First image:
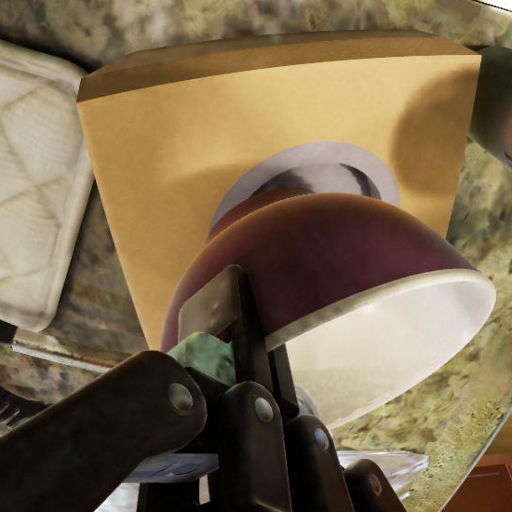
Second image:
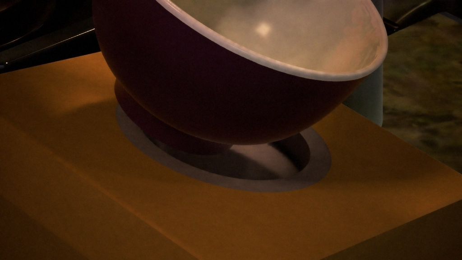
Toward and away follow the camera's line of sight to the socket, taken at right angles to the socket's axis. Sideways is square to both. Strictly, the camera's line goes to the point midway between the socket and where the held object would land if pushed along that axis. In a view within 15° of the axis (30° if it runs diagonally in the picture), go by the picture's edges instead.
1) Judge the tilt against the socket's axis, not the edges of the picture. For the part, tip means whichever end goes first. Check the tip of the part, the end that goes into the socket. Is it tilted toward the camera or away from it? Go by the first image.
Toward the camera

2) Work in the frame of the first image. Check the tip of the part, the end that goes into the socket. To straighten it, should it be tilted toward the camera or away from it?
Away from it

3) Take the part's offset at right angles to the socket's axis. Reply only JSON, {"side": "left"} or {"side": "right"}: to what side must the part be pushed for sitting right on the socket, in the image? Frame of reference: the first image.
{"side": "right"}

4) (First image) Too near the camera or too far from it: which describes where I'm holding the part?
Too near the camera.

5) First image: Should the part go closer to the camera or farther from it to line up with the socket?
Farther
